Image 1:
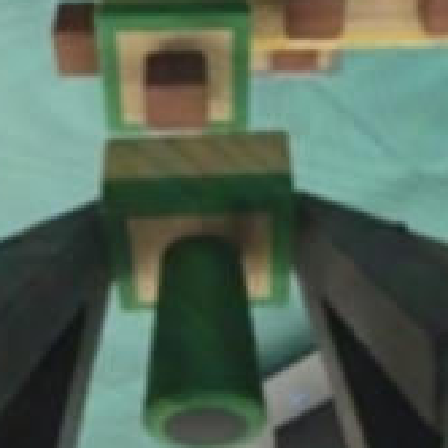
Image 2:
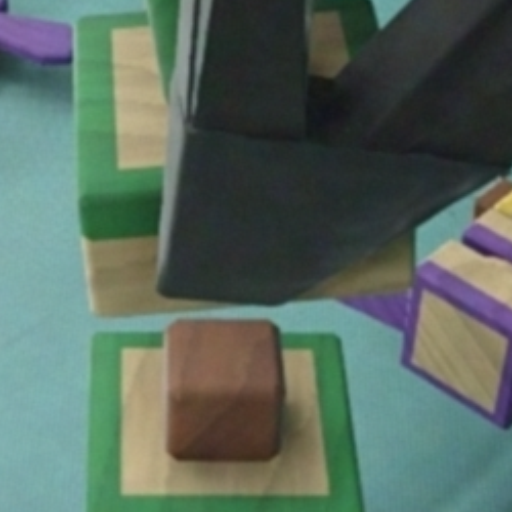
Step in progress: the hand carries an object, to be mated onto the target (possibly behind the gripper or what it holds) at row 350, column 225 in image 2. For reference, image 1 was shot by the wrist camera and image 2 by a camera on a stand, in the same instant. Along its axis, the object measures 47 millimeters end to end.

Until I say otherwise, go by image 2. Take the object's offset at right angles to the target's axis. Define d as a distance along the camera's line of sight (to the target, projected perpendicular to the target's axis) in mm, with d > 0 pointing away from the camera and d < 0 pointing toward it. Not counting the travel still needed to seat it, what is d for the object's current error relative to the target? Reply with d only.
-4
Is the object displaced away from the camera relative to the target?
No
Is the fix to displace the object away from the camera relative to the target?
Yes
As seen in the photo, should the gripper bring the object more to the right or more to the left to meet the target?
It should bring it more to the left.
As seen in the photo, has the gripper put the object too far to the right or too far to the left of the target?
It has put it too far to the right.
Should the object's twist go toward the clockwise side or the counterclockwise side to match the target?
clockwise
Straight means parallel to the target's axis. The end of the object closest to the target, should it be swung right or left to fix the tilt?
It should be swung left.
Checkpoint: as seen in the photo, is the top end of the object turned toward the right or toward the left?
left
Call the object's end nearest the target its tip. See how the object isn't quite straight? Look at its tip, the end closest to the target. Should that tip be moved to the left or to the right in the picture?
Left
